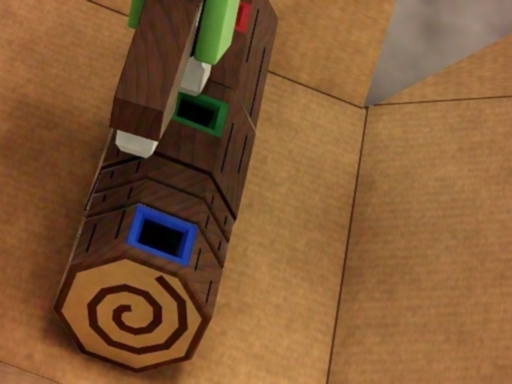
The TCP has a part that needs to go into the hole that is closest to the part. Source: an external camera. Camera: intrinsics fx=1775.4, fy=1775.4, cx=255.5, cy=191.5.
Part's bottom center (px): x=187, y=86
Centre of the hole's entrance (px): x=197, y=110
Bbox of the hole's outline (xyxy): [175, 92, 218, 128]
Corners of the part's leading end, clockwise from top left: x=177, y=75, x=204, y=83, x=197, y=98, x=169, y=90
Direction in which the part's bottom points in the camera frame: [-0.18, 0.76, 0.62]
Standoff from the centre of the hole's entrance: 7 mm
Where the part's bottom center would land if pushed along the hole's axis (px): x=180, y=101
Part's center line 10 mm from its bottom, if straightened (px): x=196, y=64
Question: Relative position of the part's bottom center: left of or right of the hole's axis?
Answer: Left
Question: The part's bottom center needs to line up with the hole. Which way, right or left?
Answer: Right
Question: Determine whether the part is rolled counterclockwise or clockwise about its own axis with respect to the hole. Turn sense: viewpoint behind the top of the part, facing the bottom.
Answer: Clockwise
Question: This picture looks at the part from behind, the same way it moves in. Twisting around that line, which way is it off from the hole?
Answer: Clockwise.
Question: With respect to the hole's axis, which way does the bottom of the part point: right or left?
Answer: Right
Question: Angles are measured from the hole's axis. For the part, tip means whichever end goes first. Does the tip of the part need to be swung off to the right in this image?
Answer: No.
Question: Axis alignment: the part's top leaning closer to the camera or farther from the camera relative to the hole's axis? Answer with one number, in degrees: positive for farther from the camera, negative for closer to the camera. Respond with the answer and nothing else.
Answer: -2
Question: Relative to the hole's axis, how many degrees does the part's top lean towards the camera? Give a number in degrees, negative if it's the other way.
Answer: 2
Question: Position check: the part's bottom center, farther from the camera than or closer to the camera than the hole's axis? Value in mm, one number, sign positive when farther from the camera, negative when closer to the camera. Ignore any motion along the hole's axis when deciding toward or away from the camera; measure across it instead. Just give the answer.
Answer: 1
